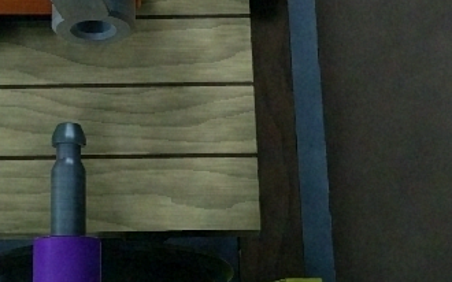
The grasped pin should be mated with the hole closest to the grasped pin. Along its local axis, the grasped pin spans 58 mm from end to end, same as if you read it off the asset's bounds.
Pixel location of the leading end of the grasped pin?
[68, 124]
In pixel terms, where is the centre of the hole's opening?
[93, 30]
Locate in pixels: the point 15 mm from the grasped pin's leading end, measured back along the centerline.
[68, 211]
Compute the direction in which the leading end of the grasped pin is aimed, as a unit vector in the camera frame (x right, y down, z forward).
[-0.01, -0.97, 0.24]
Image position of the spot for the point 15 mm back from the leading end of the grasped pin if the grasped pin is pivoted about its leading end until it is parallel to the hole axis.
[67, 209]
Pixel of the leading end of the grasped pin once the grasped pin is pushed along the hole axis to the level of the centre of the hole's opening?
[70, 29]
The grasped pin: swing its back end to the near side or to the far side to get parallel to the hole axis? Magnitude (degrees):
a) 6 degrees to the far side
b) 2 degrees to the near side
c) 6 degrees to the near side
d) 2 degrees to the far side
c
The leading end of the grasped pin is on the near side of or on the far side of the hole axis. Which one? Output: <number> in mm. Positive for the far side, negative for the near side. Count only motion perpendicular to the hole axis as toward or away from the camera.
-0.3
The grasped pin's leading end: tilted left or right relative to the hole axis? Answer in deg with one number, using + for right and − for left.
0
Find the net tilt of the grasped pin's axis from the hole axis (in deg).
6
